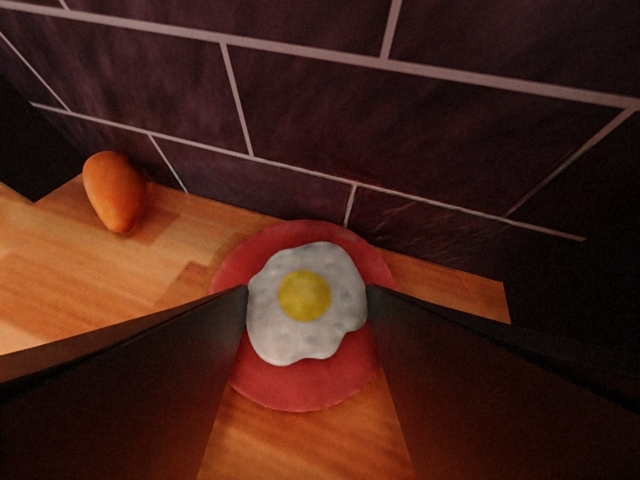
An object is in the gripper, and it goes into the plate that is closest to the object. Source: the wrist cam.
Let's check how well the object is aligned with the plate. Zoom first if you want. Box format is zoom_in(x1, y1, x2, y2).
zoom_in(140, 90, 530, 480)
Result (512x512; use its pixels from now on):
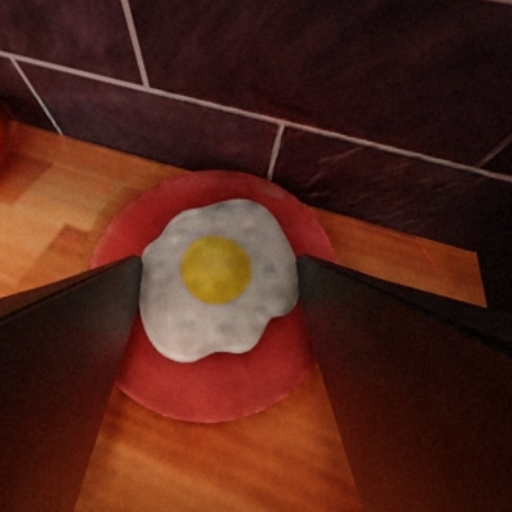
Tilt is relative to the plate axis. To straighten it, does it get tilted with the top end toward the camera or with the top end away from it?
Top away
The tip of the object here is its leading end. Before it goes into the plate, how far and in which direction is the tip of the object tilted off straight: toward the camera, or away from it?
9° away from the camera
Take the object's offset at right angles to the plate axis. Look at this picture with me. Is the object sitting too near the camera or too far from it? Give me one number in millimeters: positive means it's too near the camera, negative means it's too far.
+4.0 mm
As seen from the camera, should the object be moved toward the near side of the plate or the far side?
far
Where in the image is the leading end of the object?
(217, 271)
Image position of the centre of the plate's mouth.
(218, 265)
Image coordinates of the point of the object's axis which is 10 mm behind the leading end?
(217, 266)
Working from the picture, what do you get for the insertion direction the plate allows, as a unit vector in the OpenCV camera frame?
[-0.04, 0.56, 0.83]
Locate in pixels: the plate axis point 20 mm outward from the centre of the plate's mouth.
(218, 244)
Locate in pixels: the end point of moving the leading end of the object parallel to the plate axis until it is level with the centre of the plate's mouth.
(218, 275)
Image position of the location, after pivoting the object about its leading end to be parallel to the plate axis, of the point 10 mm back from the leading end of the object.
(217, 261)
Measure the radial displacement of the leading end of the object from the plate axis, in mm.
4.0 mm
